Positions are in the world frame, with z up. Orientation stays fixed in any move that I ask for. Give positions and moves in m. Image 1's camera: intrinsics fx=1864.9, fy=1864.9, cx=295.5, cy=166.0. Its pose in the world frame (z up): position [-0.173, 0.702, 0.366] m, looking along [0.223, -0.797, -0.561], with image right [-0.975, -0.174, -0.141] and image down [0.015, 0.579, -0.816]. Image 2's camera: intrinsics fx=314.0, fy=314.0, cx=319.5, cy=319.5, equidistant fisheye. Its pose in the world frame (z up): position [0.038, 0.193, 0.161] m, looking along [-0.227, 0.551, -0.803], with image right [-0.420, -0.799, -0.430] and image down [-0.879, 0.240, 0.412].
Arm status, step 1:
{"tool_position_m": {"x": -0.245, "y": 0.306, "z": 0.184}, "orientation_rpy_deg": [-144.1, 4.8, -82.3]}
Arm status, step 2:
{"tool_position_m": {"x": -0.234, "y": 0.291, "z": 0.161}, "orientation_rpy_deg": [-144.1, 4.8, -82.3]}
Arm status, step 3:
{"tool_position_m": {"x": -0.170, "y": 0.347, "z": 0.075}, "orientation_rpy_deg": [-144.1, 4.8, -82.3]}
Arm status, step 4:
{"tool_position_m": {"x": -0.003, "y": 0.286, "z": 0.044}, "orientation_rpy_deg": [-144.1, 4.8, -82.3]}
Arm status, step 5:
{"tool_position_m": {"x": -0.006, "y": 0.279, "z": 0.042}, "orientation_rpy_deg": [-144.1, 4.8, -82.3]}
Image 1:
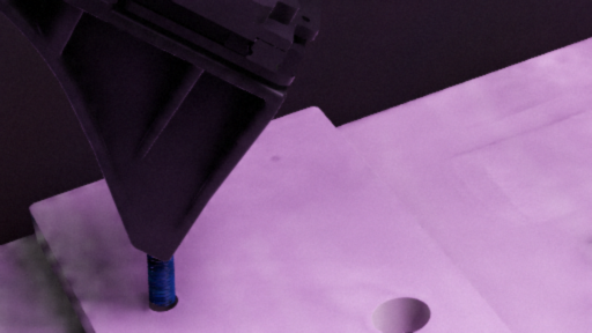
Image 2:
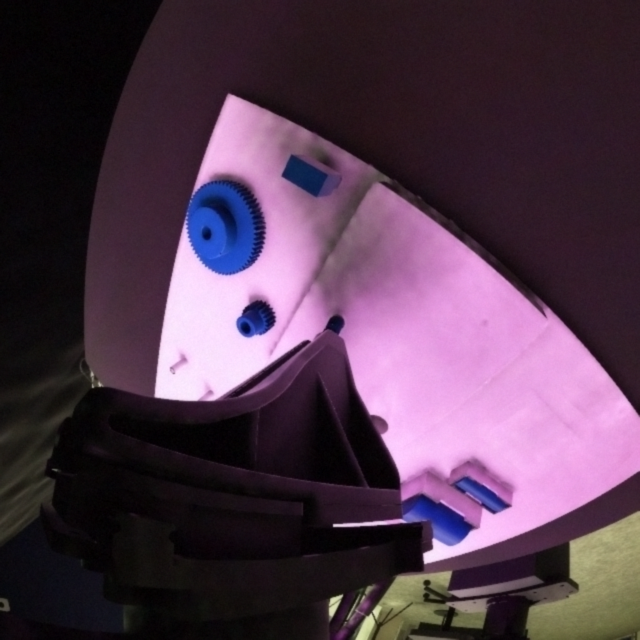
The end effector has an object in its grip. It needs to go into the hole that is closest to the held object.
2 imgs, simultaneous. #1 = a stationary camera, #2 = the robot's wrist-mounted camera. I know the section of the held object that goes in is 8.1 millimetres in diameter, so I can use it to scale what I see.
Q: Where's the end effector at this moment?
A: {"x": -0.006, "y": 0.279, "z": 0.042}

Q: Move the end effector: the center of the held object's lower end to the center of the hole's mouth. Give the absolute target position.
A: {"x": -0.006, "y": 0.279, "z": 0.041}
